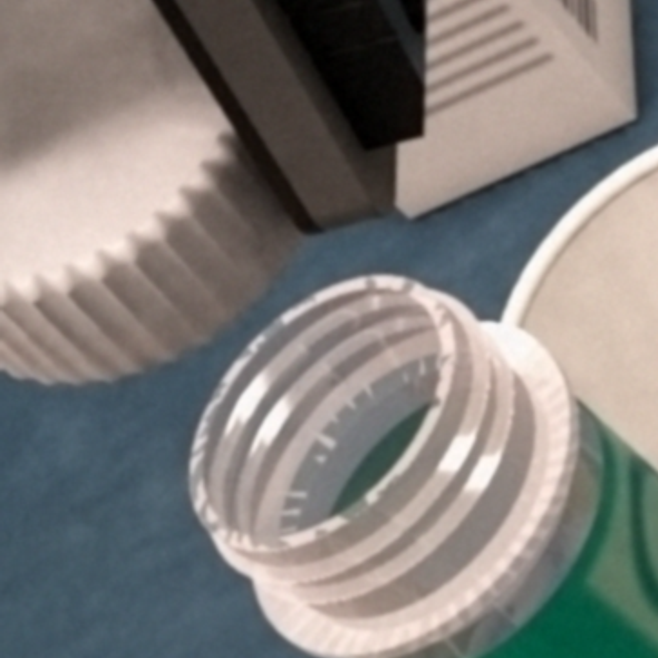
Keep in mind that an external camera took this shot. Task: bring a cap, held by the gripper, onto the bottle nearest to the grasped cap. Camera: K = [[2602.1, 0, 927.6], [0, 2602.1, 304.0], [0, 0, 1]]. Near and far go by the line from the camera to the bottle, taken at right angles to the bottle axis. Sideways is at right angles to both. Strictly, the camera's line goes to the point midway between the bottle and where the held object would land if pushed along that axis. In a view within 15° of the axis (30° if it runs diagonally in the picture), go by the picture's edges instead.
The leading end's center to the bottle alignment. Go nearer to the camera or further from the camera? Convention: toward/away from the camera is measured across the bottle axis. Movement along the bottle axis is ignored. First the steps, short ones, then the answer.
Leading end at (133, 200), bottle at (319, 408)
Gap along the axis ≈ 31.6 mm
Pushed straight on, it lands at (354, 392)
Its miss has a component of 15.1 px nearer to the camera
Scale that way ≈ 6.68 px/mm
Offset = 15.1 / 6.68 = 2.3 mm
=> further

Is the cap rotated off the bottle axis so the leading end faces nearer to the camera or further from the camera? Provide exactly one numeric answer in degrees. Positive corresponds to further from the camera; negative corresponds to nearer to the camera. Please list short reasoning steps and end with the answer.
Leading end at (133, 200)
10 mm back along its center line: (74, 133)
If it were straight, that would be at (53, 130)
The difference has a component of 13.9 px nearer to the camera
At about 6.44 px/mm, that's 13.9 / 6.44 = 2.2 mm
Its back end leans asin(2.2 / 10) = 13° that way, so its leading end points further from the camera
=> 13
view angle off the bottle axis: 52 degrees
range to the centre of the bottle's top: 25.2 cm
